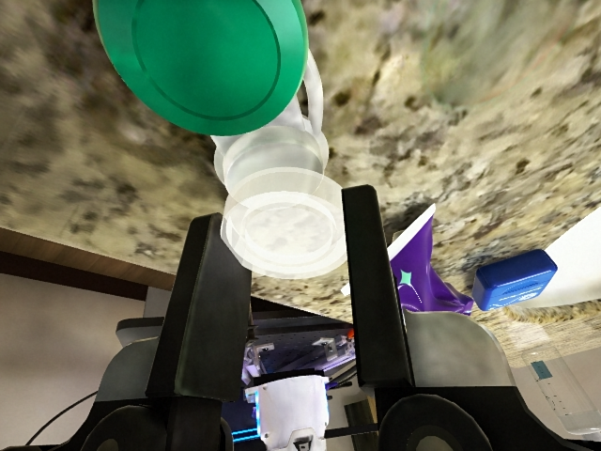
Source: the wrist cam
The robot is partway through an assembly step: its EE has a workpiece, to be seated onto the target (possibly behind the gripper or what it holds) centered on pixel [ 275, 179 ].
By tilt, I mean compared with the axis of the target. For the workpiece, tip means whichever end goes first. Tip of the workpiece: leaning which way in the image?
Right
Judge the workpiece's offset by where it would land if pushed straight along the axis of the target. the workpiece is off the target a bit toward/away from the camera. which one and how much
away, 2.3 mm
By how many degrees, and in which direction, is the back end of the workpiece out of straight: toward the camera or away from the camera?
6.2°, toward the camera
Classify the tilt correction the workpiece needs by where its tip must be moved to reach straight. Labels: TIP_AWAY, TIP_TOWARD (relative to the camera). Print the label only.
TIP_TOWARD
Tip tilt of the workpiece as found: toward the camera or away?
As found, the tip is tilted 6.2° away from the camera.
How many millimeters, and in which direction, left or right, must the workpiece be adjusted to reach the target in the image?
1.8 mm, left
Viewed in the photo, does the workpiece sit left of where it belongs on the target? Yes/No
No
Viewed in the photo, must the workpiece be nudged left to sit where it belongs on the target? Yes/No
Yes
